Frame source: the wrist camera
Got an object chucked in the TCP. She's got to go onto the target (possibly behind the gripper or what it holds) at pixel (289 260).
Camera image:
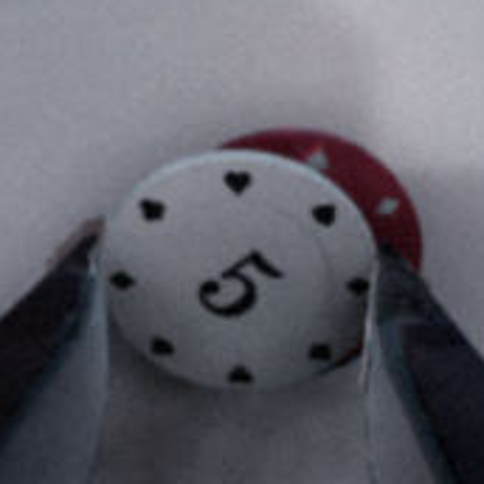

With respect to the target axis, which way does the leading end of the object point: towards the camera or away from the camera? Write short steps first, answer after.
If it were straight, the object would be seen about 24° from end-on
It's seen about 31° from end-on
Its back end leans 31 - 24 = 7° away from the camera, so its leading end points towards the camera
=> Towards

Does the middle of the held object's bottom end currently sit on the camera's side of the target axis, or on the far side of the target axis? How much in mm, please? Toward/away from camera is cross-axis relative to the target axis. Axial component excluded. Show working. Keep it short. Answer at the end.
Leading end at (239, 273), target at (289, 260)
Gap along the axis ≈ 2.8 mm
Pushed straight on, it lands at (240, 266)
Its miss has a component of 6.6 px away from the camera
Scale that way ≈ 6.22 px/mm
Offset = 6.6 / 6.22 = 1.1 mm
=> Far side, 1.1 mm

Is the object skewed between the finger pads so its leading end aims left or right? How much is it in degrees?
Unclear from this view: probably between 19° left and 12° right. A closer look or another angle would help.

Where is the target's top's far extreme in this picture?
(286, 374)

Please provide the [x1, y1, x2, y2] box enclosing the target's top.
[154, 131, 423, 373]

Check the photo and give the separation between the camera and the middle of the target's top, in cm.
11.5 cm

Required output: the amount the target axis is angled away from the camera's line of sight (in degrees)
23°

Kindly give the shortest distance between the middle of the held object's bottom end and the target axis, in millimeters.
7.1 mm
